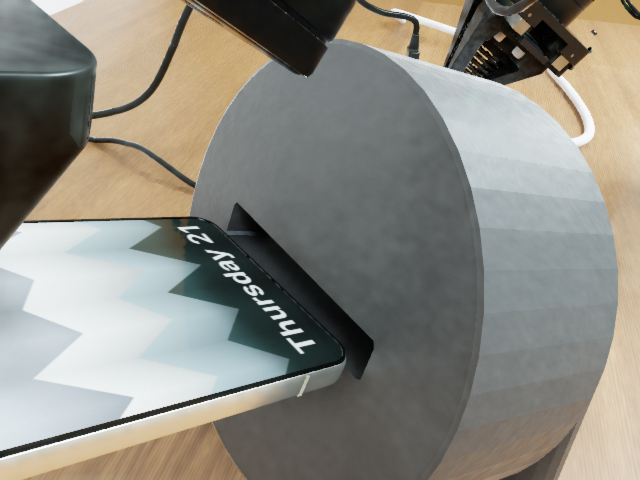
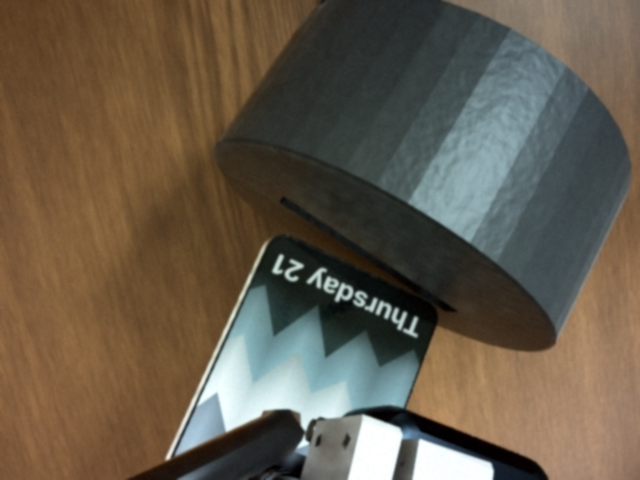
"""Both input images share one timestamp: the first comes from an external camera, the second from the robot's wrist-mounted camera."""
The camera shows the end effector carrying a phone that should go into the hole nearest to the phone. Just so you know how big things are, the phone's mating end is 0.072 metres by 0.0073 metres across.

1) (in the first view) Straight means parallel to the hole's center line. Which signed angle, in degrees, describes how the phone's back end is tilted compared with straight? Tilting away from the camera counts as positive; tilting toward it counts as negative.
-7°
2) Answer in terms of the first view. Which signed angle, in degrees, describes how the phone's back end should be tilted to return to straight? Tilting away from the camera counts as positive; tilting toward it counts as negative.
+7°
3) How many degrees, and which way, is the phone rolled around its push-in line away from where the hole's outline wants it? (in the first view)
2° clockwise.
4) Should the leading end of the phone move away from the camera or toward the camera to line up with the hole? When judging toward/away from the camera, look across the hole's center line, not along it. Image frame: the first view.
toward
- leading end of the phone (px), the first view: [272, 289]
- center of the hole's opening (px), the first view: [289, 279]
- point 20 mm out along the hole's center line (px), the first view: [227, 280]
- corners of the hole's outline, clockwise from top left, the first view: [235, 200], [376, 343], [359, 382], [225, 232]
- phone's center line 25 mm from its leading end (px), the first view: [198, 299]
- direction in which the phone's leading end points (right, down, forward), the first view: [0.70, -0.05, 0.71]
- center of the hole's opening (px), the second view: [368, 256]
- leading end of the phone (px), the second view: [359, 268]
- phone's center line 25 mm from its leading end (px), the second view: [333, 331]
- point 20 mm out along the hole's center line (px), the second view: [341, 303]
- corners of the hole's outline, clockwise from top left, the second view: [283, 196], [459, 312], [445, 311], [278, 202]
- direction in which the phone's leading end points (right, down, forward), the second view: [0.39, -0.90, 0.19]
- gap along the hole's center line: 4.7 mm
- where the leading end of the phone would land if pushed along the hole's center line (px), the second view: [366, 257]
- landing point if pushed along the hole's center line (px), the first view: [285, 288]
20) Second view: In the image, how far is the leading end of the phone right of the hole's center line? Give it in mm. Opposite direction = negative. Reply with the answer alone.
-0.6
